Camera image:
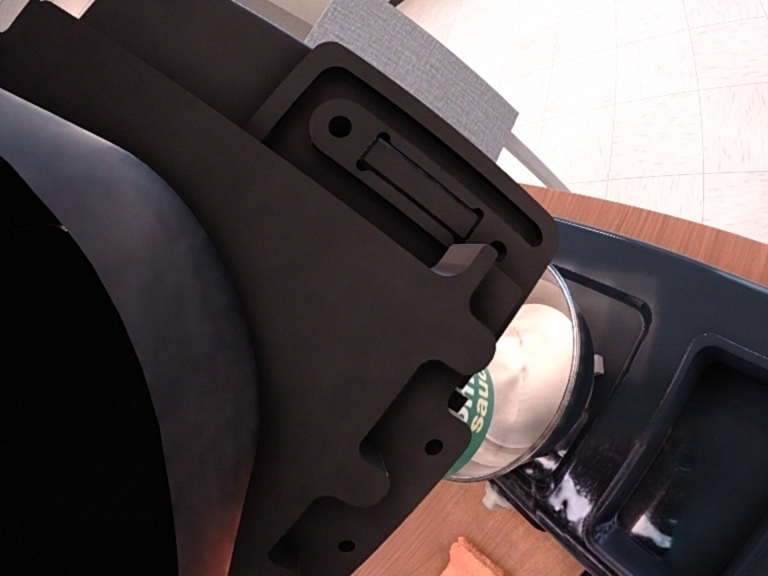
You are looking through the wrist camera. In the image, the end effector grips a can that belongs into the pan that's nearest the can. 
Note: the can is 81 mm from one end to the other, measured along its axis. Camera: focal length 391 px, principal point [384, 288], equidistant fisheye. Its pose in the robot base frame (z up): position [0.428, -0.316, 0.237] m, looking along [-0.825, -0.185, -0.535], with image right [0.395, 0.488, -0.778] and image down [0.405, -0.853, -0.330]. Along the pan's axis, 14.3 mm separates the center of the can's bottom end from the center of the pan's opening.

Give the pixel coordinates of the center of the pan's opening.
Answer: [465, 356]
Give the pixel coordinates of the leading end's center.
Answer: [432, 413]
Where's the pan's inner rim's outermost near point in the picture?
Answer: [570, 372]
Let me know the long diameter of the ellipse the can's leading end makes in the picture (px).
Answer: 145 px
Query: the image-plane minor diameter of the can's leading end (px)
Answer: 105 px
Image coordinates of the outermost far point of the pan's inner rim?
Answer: [395, 344]
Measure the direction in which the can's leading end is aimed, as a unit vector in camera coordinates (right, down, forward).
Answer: [0.70, 0.50, 0.50]
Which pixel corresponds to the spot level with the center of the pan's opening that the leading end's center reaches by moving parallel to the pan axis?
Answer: [453, 417]
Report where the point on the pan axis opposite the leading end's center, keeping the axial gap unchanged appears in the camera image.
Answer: [445, 349]
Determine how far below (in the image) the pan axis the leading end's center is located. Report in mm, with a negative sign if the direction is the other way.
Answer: 29.4
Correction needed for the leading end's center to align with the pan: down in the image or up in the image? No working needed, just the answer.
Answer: Up
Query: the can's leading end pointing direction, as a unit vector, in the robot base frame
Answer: [0.06, -0.18, -0.98]
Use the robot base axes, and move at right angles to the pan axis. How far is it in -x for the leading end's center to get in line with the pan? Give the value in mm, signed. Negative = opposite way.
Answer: 15.1
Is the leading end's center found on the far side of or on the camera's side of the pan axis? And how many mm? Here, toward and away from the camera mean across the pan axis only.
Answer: Camera's side, 2.5 mm
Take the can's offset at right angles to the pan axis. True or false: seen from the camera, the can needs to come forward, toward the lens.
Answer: False
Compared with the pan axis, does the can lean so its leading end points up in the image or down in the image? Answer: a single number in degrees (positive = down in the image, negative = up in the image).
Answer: 11
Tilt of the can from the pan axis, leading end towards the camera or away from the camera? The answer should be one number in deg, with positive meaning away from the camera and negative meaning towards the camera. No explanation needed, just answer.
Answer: 1
